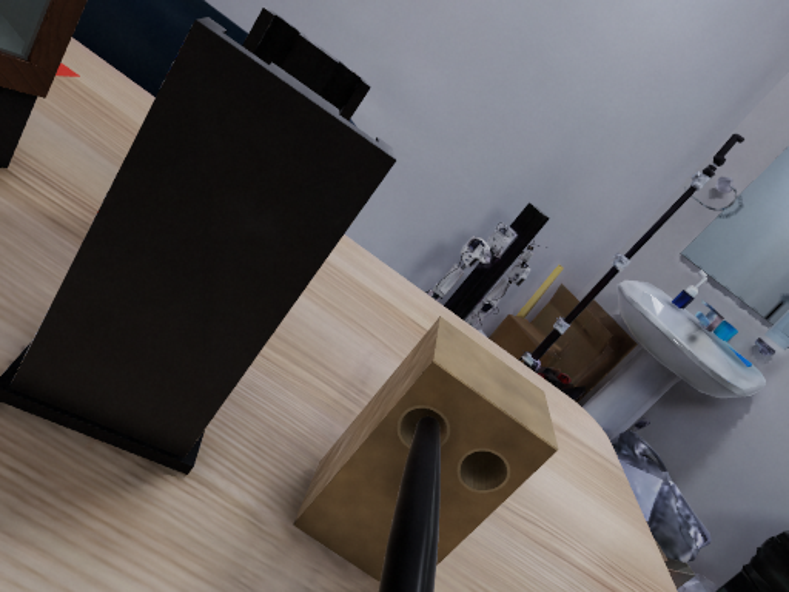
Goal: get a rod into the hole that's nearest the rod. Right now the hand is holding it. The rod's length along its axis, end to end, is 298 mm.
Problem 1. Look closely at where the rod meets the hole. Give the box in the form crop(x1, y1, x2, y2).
crop(370, 340, 530, 500)
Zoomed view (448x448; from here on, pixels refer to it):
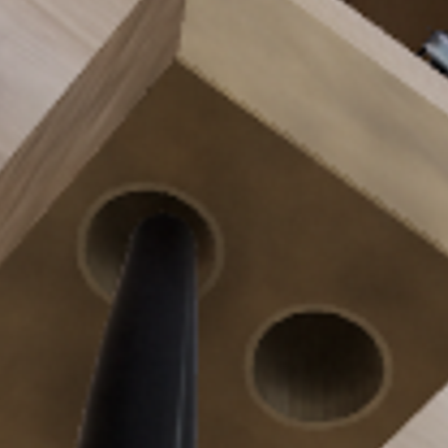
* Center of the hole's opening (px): [148, 249]
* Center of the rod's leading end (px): [164, 233]
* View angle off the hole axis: 33°
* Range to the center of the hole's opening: 18.8 cm
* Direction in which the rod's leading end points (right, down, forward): [0.13, -0.33, 0.94]
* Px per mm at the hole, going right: 8.5
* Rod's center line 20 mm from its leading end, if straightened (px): [149, 342]
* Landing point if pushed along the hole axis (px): [168, 203]
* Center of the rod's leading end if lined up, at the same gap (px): [143, 280]

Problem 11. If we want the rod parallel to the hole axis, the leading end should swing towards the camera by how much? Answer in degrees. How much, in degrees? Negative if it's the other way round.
0

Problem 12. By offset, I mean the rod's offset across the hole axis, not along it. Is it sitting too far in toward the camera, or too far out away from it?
Too far in toward the camera

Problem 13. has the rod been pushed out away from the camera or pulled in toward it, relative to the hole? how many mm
pulled in toward the camera, 7 mm
